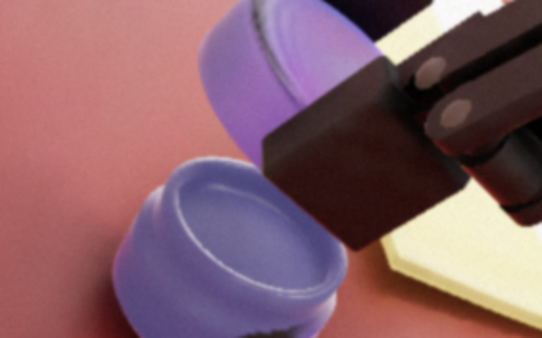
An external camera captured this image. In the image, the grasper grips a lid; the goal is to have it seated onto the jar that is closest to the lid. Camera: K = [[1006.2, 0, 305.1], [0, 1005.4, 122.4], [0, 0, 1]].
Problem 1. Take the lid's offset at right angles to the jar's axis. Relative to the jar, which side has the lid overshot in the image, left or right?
Left
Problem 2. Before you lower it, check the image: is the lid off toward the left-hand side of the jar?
Yes
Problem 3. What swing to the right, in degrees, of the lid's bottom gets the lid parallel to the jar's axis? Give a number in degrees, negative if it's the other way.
15
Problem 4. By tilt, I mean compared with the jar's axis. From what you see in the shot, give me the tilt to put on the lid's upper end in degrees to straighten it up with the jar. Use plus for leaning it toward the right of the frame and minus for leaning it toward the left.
-15°
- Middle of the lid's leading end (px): x=294, y=118
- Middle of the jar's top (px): x=259, y=223
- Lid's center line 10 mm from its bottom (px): x=341, y=74
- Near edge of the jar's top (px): x=228, y=277
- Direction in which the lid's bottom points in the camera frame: [-0.66, 0.61, 0.45]
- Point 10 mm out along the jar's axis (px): x=288, y=176
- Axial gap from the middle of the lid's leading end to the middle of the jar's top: 0.0194 m
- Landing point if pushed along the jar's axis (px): x=237, y=214
